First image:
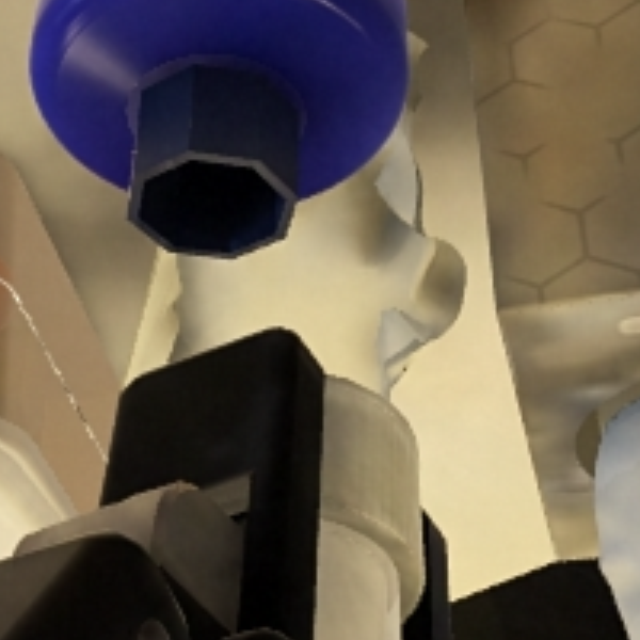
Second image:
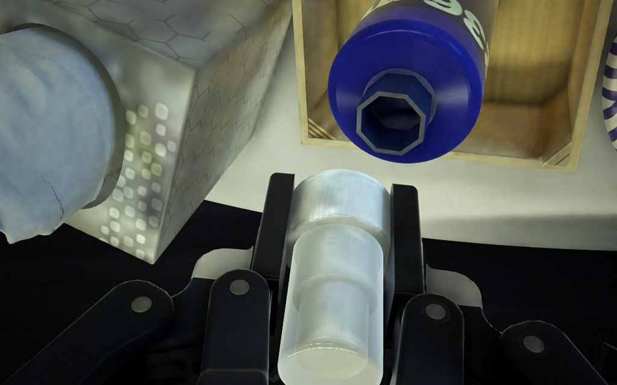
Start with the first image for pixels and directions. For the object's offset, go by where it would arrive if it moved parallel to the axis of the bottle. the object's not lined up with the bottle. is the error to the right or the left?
to the right
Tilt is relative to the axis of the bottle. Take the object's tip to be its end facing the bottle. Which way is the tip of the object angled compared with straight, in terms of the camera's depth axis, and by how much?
Away from the camera, 14°
